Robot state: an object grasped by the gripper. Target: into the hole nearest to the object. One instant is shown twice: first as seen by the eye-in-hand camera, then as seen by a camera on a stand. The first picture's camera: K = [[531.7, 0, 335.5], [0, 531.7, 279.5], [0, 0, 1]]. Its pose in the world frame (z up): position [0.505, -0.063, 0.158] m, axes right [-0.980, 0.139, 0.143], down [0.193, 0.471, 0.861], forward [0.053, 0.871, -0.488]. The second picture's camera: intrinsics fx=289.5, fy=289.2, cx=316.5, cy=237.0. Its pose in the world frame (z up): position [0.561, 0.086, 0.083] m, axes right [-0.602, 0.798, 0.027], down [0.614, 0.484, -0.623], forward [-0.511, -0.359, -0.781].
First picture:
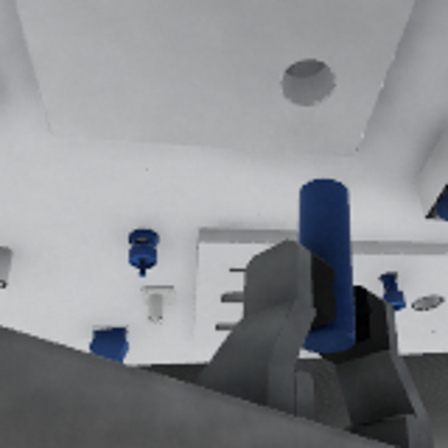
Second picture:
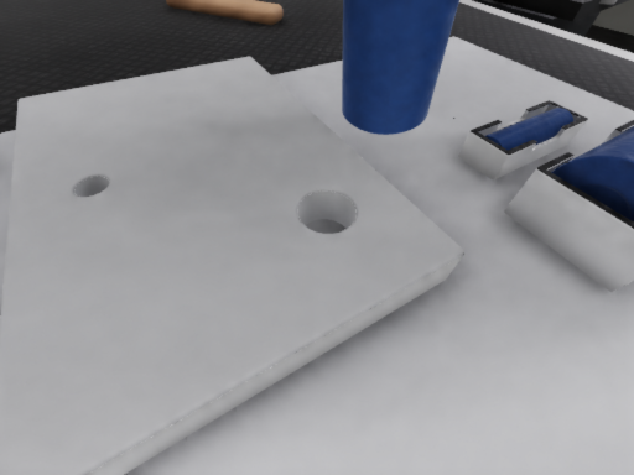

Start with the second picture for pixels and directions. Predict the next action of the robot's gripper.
Swing the object's back end 4° right and 5° to the far side, pivoting on its leading end. Shift the object 9.5 mm left and 6.8 mm to the far side. Then slide it straight in.
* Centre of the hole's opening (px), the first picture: [308, 84]
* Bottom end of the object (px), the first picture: [323, 193]
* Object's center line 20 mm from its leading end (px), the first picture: [324, 248]
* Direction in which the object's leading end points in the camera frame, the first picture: [-0.02, -0.87, 0.50]
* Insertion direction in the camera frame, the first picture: [-0.14, -0.86, 0.49]
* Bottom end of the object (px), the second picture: [383, 109]
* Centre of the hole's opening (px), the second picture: [327, 209]
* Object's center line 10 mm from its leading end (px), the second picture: [392, 50]
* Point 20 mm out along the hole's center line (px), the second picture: [331, 151]
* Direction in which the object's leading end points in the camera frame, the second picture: [0.06, 0.56, 0.83]
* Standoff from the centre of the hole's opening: 34.9 mm
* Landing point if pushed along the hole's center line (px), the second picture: [357, 231]
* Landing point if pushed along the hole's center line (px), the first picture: [310, 112]
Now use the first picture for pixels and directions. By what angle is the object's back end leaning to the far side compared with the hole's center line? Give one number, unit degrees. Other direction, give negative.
-1
